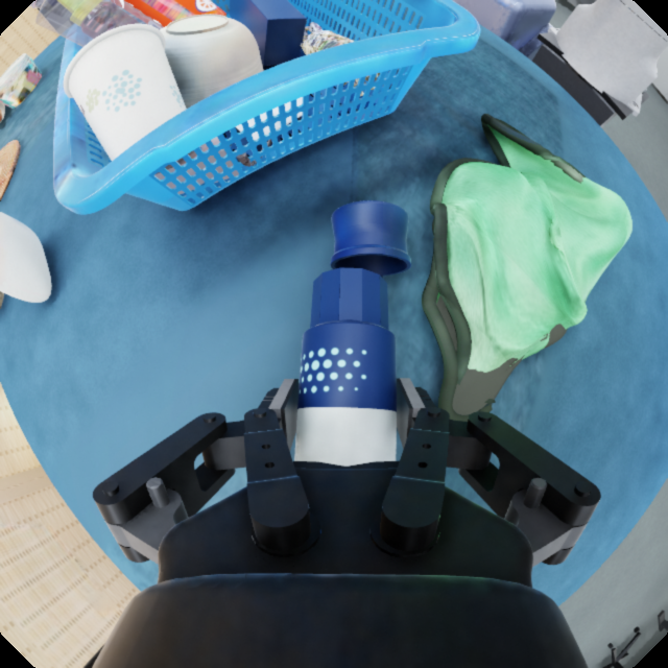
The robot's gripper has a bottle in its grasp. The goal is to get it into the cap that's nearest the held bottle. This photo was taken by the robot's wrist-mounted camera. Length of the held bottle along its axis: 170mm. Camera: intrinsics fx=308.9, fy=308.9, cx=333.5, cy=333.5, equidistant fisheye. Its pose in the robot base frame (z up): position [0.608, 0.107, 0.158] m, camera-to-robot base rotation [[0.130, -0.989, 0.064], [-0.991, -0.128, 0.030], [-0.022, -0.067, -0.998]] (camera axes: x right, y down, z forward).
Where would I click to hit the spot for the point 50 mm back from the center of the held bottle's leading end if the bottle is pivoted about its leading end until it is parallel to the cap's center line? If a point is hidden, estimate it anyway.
(349, 376)
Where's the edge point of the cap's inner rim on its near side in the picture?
(372, 254)
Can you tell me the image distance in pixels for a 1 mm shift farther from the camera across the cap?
0.5
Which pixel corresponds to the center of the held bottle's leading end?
(350, 286)
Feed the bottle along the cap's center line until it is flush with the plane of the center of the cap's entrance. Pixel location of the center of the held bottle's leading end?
(350, 263)
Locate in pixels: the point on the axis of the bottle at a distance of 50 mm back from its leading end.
(348, 374)
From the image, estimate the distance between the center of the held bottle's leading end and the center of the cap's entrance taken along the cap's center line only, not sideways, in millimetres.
13.6 mm
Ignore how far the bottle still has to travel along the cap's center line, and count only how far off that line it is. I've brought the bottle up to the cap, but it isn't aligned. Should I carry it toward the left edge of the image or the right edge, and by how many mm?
The right edge, 11.9 mm
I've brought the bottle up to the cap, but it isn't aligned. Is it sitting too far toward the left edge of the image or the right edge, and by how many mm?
The left edge, 11.9 mm
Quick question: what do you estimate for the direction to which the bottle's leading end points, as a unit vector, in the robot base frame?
[0.96, 0.09, -0.26]
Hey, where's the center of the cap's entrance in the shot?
(370, 266)
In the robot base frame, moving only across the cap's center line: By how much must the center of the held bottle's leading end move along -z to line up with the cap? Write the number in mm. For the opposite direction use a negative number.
5.5
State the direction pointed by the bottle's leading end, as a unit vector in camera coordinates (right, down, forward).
[0.04, -0.94, 0.33]
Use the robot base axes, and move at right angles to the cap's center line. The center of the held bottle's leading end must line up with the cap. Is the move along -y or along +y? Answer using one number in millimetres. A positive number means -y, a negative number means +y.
12.2
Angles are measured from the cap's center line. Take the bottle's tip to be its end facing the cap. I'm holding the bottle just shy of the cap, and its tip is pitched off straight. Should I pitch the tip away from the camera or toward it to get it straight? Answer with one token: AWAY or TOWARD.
TOWARD
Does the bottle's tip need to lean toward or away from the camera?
It needs to lean toward the camera.
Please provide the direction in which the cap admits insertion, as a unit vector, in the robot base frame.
[0.99, 0.11, 0.00]
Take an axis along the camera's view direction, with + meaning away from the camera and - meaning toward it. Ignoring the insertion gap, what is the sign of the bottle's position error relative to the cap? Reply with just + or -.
-
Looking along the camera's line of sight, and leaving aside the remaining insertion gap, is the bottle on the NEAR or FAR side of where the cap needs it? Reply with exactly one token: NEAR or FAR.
NEAR
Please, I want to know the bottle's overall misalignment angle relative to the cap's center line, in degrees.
15°
